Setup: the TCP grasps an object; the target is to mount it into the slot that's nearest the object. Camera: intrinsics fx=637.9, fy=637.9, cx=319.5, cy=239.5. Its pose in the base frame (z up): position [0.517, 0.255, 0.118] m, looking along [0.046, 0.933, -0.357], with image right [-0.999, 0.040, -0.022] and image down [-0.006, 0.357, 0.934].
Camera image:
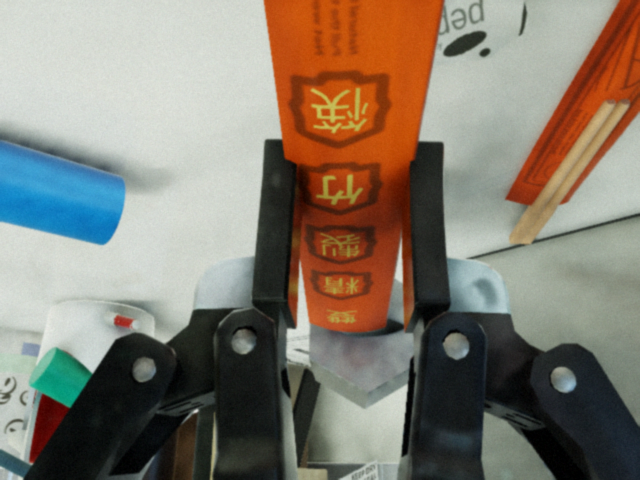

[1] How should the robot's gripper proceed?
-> Tilt the object's rear end 6° down in the image, pivoting on its leading end. Move the object 7 mm right. Then guide it straight in.
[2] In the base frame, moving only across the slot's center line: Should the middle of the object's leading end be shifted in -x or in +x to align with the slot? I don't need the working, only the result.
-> -x
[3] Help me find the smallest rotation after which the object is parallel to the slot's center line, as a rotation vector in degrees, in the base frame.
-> [-6, 0, 0]
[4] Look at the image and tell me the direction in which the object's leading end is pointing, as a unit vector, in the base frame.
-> [0.01, 0.99, 0.10]
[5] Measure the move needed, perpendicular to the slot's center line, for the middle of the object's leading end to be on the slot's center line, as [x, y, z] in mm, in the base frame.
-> [-6.9, 0.0, -0.6]
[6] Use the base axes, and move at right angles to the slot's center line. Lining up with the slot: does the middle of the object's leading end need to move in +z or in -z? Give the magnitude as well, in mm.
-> 1 mm -z
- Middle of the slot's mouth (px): [367, 325]
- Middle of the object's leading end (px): [347, 325]
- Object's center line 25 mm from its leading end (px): [348, 299]
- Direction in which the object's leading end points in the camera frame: [0.03, 0.45, 0.89]
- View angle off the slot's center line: 13°
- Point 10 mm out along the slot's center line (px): [367, 318]
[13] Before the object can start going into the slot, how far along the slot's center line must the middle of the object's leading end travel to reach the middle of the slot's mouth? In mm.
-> Can't tell exactly when looking along the axis: about 0 to 6 mm. A look from the side would help.
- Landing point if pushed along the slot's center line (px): [347, 327]
